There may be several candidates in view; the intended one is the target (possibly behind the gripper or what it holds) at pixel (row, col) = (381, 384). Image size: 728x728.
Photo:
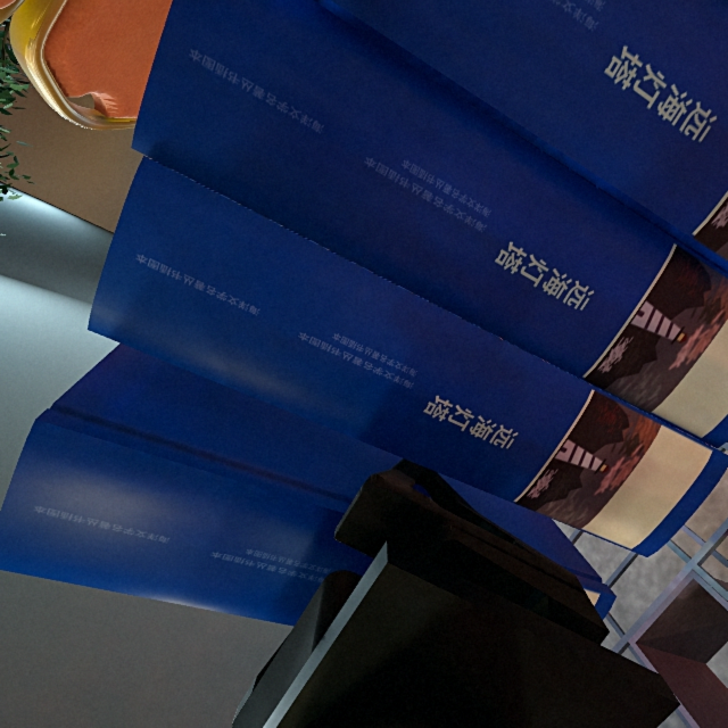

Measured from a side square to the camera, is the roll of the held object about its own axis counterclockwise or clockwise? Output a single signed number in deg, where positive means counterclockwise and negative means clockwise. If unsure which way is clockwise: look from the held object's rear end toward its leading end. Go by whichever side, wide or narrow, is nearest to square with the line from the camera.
-23.3

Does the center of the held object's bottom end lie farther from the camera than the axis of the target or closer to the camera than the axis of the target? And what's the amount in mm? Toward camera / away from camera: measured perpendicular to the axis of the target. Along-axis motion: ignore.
closer, 12 mm

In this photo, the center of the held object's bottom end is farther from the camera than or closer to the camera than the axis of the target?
closer

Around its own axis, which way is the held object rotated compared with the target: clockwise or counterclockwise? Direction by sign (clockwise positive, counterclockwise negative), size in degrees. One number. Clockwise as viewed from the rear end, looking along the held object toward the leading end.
6.2

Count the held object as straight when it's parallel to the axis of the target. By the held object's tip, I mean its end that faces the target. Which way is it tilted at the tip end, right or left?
right

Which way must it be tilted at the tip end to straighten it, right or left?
left
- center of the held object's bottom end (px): [361, 416]
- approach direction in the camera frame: [0.45, -0.86, -0.25]
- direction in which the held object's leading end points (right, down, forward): [0.47, -0.84, -0.25]
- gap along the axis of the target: 18 mm
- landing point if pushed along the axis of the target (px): [378, 385]
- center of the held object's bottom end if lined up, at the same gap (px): [368, 411]
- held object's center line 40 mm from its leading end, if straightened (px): [326, 480]
